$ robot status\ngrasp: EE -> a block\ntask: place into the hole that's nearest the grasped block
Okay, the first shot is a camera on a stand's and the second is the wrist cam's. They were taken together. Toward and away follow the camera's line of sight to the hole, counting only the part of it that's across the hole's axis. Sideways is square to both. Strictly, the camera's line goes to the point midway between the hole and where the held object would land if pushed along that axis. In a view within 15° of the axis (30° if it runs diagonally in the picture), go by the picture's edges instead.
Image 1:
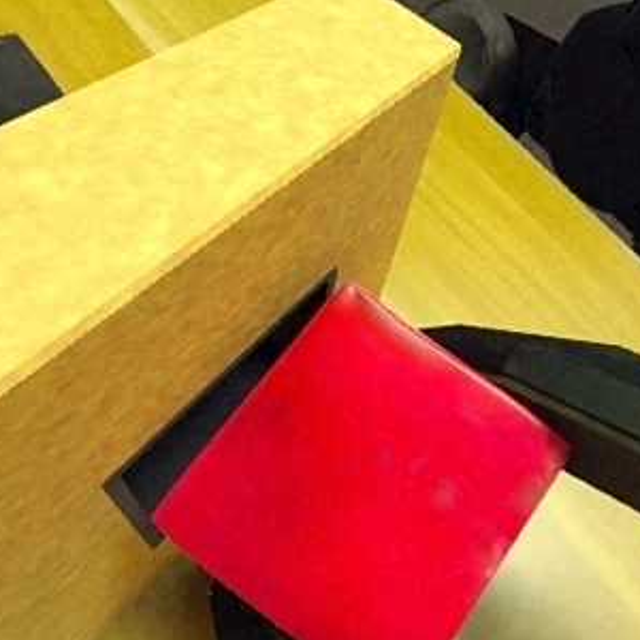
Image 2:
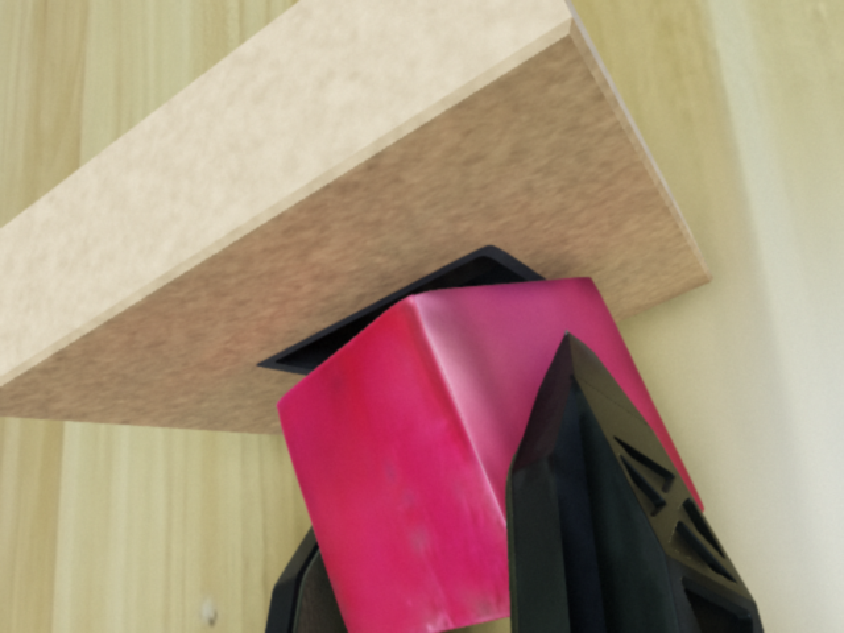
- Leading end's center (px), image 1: (276, 390)
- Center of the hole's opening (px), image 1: (243, 412)
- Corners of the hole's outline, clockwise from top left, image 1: (119, 475), (330, 276), (312, 377), (161, 538)
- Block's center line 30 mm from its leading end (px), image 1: (423, 504)
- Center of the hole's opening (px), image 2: (435, 333)
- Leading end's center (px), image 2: (432, 337)
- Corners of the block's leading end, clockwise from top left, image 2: (270, 402), (411, 287), (593, 273), (445, 369)
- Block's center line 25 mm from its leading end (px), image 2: (492, 486)
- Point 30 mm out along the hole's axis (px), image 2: (488, 501)
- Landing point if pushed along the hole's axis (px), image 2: (425, 315)
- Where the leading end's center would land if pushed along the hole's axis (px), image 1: (257, 375)
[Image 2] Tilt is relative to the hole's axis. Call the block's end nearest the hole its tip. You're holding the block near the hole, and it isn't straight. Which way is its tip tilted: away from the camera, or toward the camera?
toward
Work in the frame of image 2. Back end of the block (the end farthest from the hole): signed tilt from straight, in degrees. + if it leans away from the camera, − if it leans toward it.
5°
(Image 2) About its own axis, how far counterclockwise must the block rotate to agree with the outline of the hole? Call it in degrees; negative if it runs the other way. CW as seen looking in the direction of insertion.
-22
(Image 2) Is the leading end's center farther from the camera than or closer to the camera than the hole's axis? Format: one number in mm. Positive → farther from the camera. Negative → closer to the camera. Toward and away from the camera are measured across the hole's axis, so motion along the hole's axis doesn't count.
-10
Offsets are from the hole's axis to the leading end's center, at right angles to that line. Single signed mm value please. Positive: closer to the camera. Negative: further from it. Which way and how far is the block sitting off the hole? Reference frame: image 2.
10
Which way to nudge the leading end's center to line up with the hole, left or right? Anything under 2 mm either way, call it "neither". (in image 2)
neither
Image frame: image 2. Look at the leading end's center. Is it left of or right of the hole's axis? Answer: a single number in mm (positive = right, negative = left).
-1
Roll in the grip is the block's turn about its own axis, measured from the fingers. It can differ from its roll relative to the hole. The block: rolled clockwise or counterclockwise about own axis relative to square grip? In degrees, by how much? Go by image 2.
Counterclockwise, 7 degrees
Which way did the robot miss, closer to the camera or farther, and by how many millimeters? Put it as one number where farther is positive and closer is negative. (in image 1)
-8 mm
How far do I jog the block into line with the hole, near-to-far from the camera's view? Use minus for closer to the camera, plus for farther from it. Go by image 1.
+8 mm
